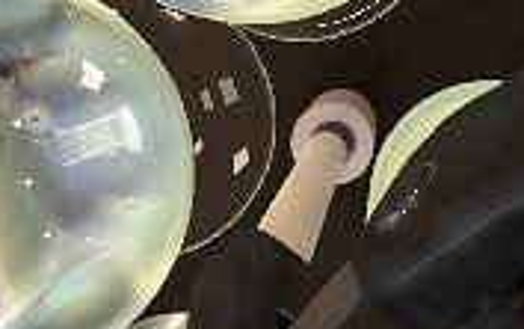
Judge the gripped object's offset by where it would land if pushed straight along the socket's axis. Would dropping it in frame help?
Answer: No
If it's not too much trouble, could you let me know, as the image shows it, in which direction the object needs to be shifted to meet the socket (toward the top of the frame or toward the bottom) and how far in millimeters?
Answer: Toward the top of the frame, 1.2 mm
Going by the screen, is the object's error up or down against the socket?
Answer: The error is down on the screen.
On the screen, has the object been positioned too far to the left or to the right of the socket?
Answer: It has been positioned too far to the left.
